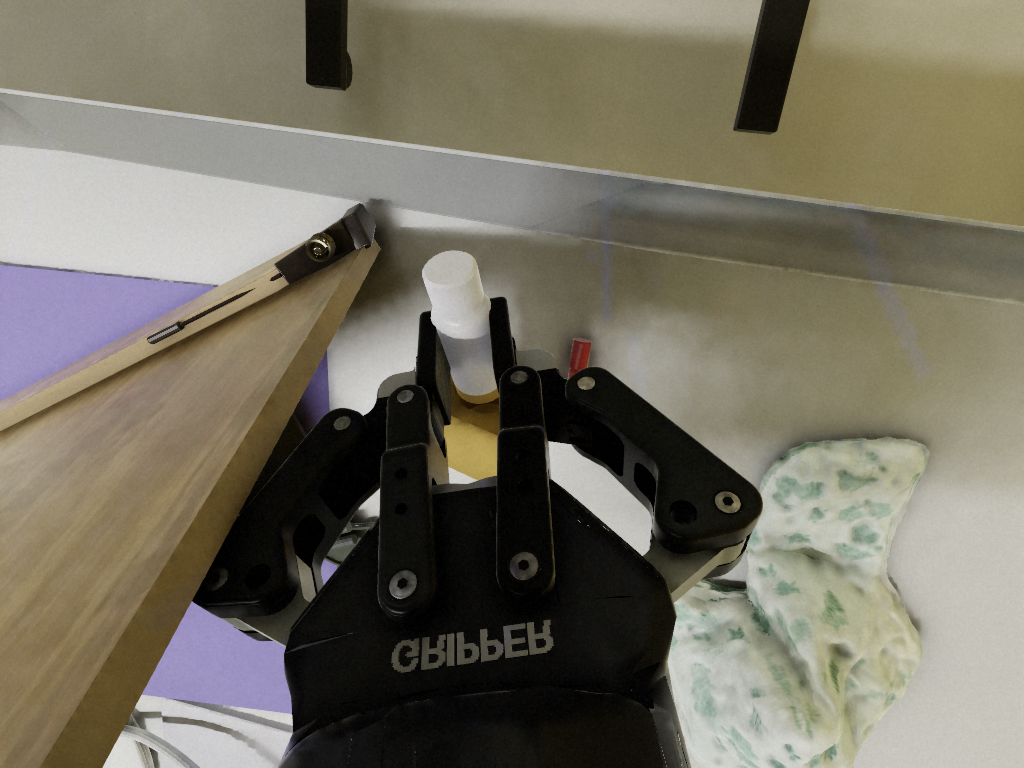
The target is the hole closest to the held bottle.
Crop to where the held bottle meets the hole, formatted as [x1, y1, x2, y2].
[370, 220, 600, 450]
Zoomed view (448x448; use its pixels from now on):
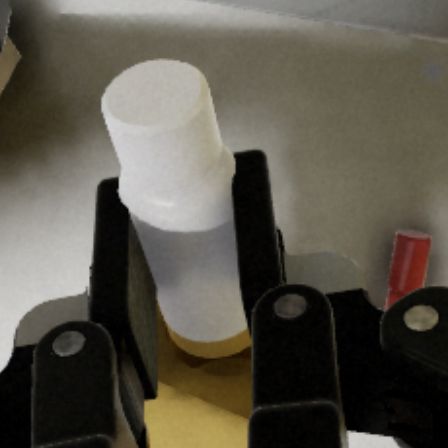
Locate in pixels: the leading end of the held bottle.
(219, 320)
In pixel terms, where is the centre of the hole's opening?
(228, 324)
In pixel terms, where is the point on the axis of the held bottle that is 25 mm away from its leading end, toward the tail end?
(197, 244)
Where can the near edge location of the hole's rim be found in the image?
(231, 376)
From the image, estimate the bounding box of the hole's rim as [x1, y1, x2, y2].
[164, 276, 291, 376]
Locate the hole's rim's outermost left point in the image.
(164, 327)
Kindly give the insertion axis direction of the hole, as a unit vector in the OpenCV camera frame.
[-0.01, 0.62, 0.78]
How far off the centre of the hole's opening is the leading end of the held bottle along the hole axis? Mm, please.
1.7 mm
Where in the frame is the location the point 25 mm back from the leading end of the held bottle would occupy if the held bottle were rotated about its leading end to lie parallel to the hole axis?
(214, 239)
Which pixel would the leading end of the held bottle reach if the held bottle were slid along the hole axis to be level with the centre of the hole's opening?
(219, 325)
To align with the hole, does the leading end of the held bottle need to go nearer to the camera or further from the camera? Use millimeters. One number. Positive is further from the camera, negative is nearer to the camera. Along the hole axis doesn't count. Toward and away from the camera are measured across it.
0.2
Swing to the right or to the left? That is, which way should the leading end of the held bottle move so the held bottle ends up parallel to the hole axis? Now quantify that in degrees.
left, 8°
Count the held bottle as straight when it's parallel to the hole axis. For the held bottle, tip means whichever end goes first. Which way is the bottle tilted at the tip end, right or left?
Right
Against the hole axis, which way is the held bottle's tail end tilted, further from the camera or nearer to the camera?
nearer
